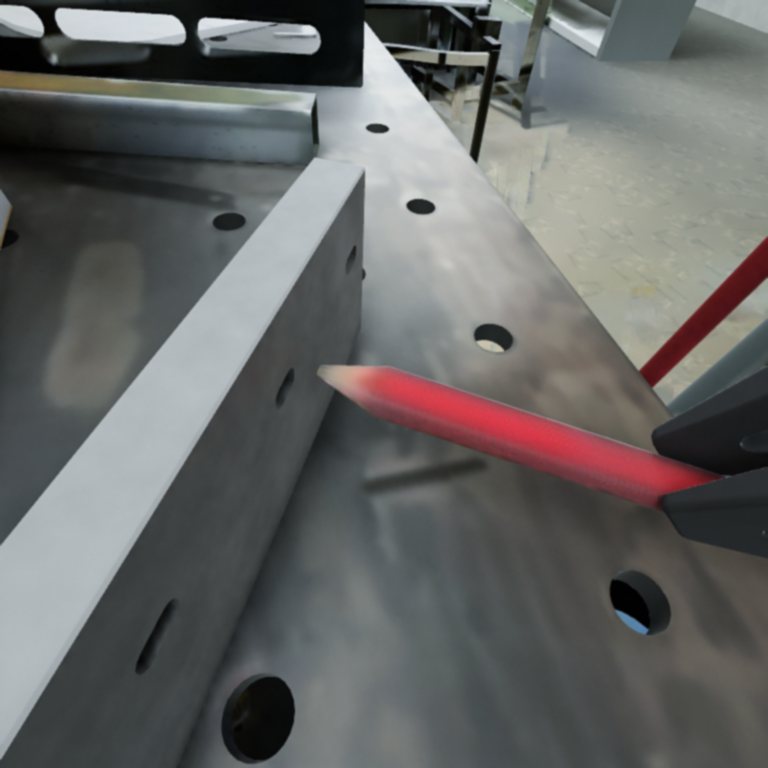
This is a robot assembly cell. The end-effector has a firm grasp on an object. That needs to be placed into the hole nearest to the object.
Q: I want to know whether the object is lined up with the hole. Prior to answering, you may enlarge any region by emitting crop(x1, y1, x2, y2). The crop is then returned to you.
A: crop(200, 240, 460, 500)
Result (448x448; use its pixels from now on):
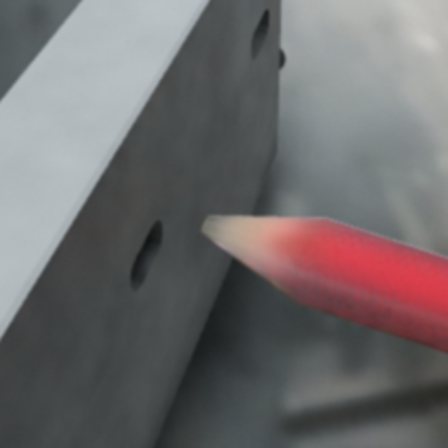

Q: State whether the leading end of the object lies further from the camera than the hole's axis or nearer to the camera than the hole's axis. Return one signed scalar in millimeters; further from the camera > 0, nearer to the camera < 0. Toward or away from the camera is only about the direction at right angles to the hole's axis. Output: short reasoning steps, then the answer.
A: Leading end at [204, 224], hole at [147, 255]
Gap along the axis ≈ 7.0 mm
Pushed straight in, it lands at [153, 212]
Its miss has a component of 4.1 px nearer to the camera
Scale that way ≈ 2.46 px/mm
Offset = 4.1 / 2.46 = 1.7 mm
Answer: -1.7

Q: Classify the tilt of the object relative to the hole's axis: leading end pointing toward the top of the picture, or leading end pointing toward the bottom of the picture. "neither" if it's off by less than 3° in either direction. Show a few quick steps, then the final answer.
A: Leading end at [204, 224]
20 mm back along its center line: [348, 271]
If it were straight, that would be at [352, 260]
The difference has a component of 11.9 px toward the bottom of the picture
At about 7.7 px/mm, that's 11.9 / 7.7 = 1.5 mm
Its tail end leans asin(1.5 / 20) = 4° that way, so its leading end points toward the top of the picture
Answer: up

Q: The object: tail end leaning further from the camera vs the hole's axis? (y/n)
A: yes

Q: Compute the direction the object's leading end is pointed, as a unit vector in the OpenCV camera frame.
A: [-0.95, -0.31, 0.02]

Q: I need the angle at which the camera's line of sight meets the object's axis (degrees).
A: 80
